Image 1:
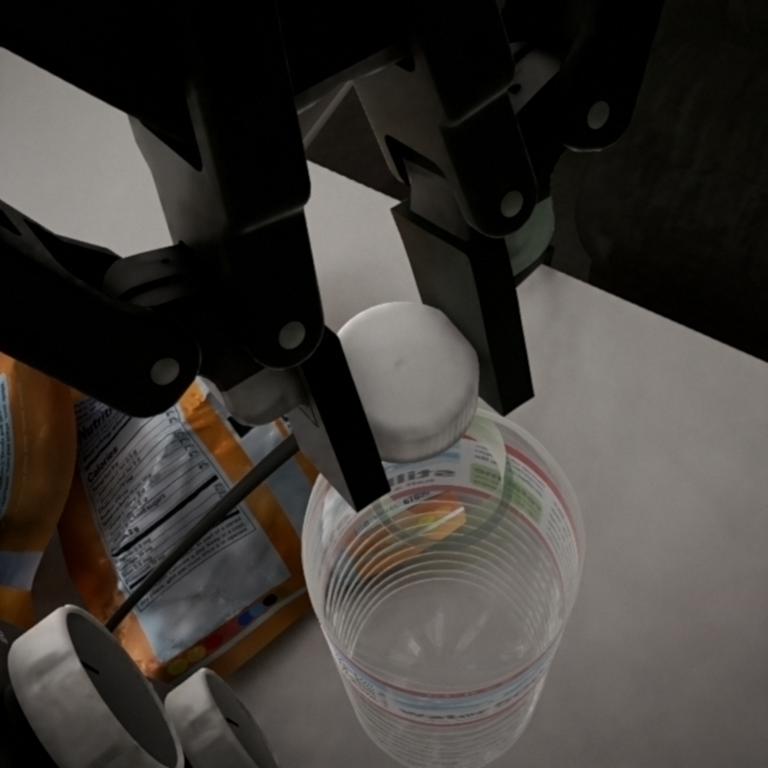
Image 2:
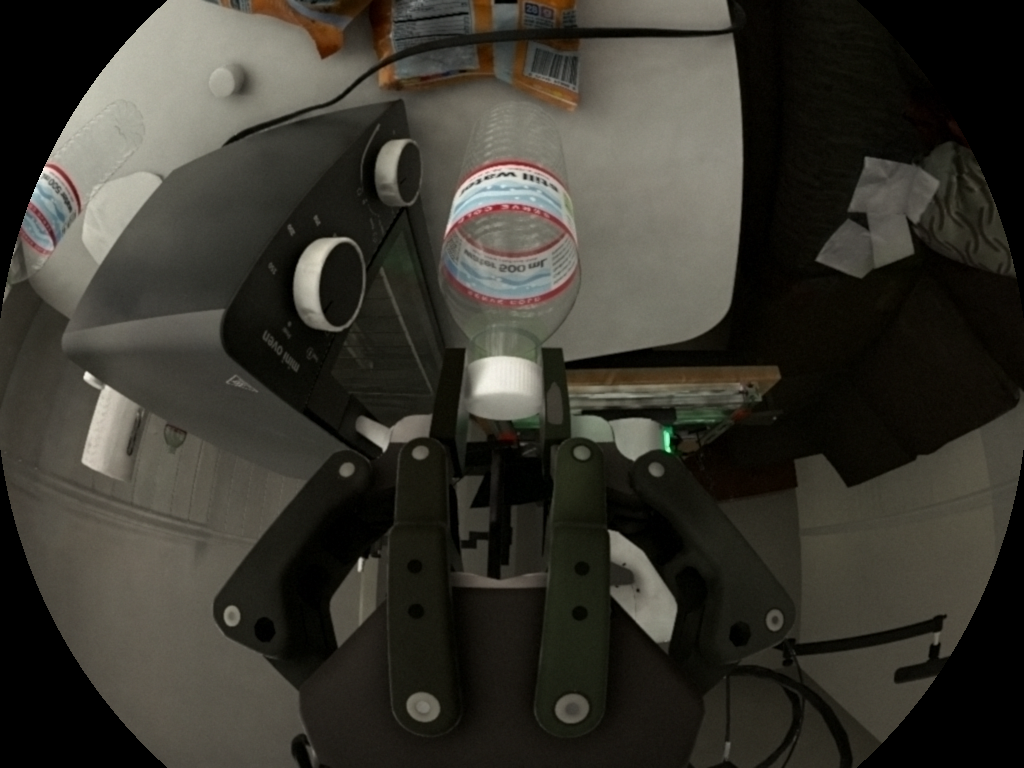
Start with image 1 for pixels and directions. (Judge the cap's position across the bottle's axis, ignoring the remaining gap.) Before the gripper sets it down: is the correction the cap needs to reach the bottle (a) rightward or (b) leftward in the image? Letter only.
a

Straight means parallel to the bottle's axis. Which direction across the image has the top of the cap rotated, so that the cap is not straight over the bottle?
Right

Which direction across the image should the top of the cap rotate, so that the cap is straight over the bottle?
Left

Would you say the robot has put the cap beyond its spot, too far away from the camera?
Yes

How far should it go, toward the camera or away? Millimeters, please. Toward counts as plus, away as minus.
+9.8 mm

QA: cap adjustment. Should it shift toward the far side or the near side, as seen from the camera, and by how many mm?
Near side, 9.8 mm
